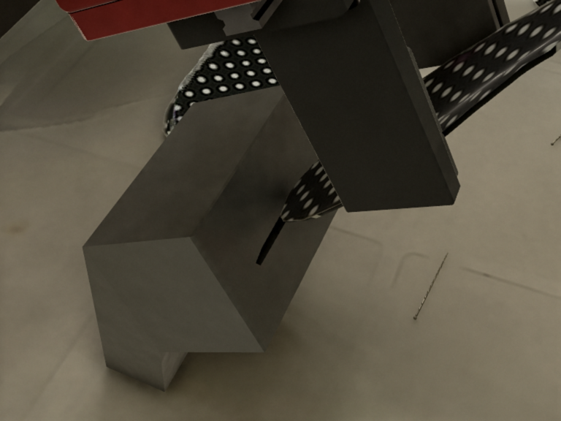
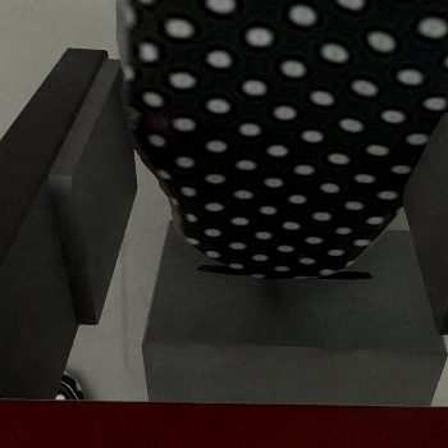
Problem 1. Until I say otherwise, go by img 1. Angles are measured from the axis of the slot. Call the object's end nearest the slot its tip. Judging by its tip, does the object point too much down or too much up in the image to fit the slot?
down

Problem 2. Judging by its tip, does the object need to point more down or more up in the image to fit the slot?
up

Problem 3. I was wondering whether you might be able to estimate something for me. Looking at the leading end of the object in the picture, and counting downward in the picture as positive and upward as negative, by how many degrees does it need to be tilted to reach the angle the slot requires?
-18°

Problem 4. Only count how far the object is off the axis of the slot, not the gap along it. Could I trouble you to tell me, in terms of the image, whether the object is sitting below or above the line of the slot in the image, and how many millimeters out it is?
Above, 3.9 mm

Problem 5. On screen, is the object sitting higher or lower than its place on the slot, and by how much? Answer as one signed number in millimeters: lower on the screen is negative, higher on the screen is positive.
+3.9 mm

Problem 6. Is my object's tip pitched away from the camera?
Yes.

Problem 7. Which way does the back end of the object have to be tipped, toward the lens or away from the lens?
Away from the lens
